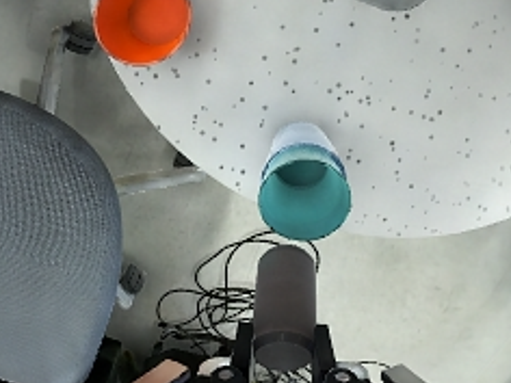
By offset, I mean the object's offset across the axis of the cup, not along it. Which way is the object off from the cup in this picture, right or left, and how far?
Left, 10.4 mm
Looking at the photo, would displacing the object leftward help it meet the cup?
No
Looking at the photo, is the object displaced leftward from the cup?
Yes
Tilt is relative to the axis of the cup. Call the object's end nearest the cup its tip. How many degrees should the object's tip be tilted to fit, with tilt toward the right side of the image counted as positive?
-2.6°
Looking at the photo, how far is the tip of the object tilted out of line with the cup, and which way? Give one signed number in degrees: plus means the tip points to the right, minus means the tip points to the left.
2.6°
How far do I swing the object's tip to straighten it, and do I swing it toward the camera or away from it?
12.9°, away from the camera
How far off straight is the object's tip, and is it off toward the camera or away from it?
12.9°, toward the camera
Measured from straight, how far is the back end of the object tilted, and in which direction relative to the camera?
12.9°, away from the camera
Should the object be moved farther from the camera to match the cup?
No
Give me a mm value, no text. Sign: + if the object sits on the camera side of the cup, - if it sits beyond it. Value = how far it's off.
-18.2
